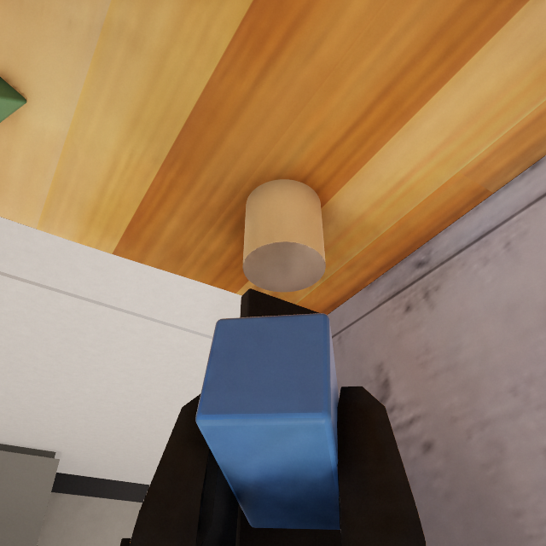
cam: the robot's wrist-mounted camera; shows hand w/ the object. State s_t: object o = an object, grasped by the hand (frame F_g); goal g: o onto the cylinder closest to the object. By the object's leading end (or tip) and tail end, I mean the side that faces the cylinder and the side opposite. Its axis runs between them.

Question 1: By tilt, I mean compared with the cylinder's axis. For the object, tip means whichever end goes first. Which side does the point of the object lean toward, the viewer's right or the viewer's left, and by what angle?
The viewer's right, 4°
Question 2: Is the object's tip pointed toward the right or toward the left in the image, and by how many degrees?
Toward the right, 4°
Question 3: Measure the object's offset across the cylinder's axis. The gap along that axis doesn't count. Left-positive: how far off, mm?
-1 mm
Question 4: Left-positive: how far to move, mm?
1 mm
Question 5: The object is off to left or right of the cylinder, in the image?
Right
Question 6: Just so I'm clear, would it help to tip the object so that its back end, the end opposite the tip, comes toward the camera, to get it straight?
No
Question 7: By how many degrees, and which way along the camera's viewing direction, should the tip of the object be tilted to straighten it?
11° toward the camera
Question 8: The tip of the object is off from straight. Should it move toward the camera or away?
toward
